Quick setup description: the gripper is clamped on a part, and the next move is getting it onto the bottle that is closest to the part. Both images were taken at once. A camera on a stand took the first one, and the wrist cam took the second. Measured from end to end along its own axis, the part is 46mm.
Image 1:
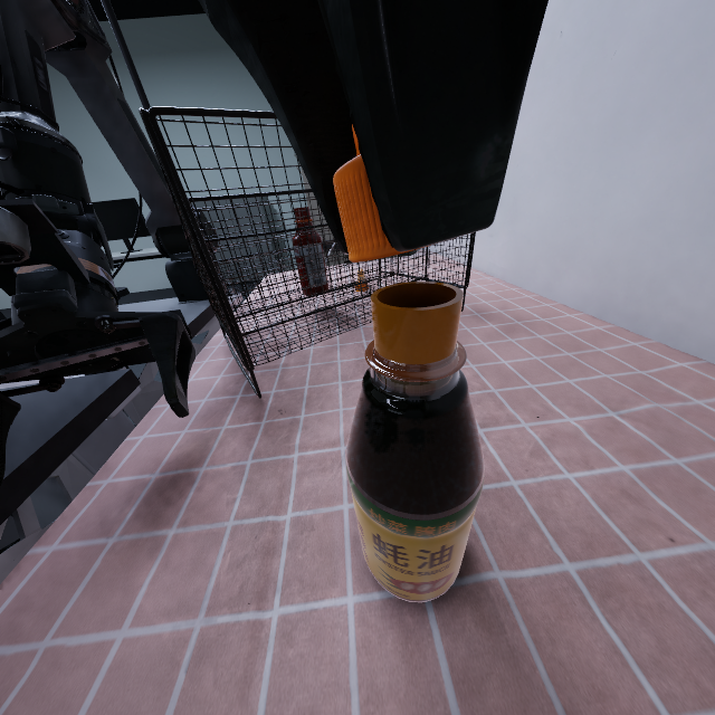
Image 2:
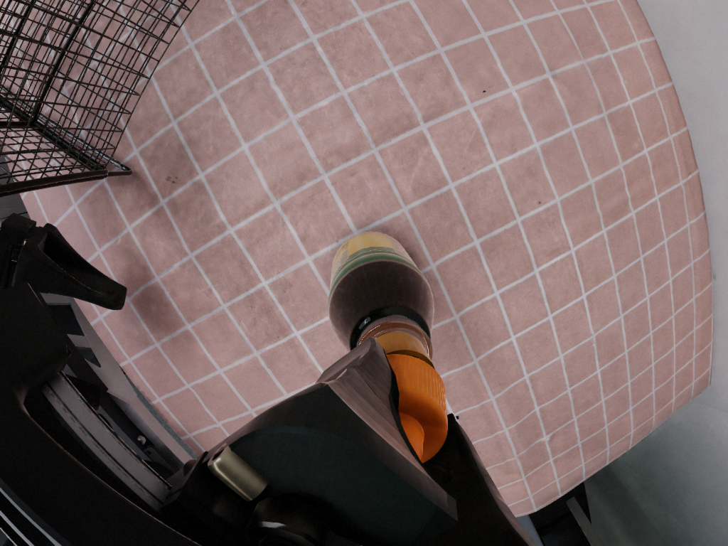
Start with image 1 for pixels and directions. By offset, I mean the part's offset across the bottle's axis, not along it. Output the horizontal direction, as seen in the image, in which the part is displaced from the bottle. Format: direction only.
left

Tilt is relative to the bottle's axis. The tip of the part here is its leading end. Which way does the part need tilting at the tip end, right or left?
Left

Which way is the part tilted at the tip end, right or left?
Right

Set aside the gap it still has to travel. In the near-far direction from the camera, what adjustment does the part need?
Move it nearer the camera.

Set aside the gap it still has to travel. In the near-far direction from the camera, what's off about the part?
It's too far from the camera.

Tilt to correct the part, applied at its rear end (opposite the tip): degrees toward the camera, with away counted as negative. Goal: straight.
3°
